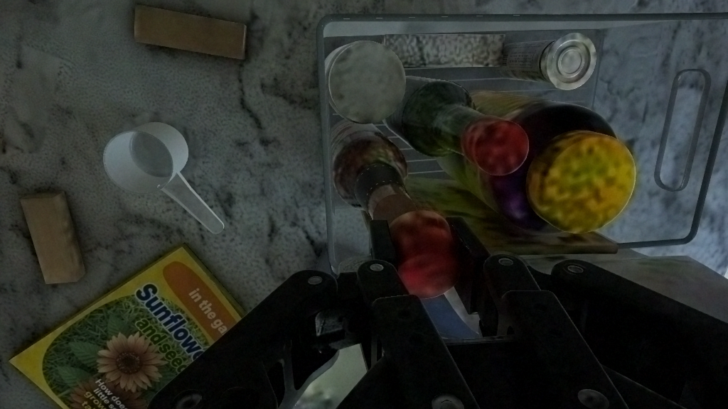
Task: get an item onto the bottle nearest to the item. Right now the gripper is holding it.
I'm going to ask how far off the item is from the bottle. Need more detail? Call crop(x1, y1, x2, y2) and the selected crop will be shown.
crop(320, 160, 500, 340)
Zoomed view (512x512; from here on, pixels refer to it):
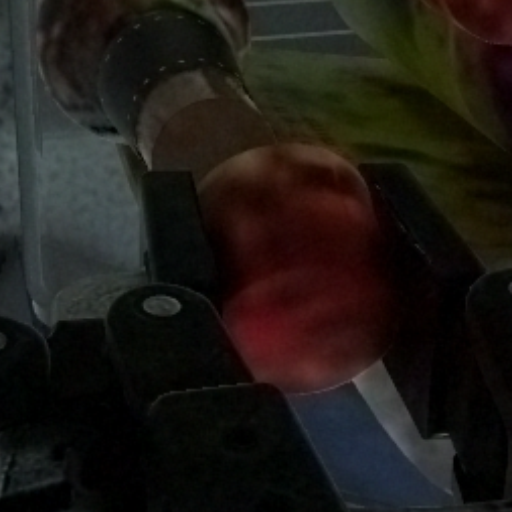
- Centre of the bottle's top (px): (215, 159)
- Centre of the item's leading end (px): (275, 215)
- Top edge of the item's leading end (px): (286, 142)
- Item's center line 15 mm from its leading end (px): (295, 295)
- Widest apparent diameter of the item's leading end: 189 px
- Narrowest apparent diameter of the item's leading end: 136 px
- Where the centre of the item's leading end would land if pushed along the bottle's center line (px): (222, 134)
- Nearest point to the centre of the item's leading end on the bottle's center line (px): (266, 245)
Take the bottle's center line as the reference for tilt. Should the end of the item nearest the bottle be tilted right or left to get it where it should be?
left
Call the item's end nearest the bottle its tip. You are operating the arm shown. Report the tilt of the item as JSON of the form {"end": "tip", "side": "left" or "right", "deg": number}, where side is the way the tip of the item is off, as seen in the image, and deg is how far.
{"end": "tip", "side": "right", "deg": 3}
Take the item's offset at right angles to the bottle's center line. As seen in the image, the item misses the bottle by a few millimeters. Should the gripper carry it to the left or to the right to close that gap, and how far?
To the left, 1 mm
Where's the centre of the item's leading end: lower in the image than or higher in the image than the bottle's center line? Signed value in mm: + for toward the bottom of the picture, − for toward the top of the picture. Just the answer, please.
-4
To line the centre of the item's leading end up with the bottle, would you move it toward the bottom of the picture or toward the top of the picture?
Down
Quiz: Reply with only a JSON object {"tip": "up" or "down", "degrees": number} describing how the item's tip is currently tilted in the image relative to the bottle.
{"tip": "up", "degrees": 20}
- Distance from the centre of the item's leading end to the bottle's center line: 5 mm
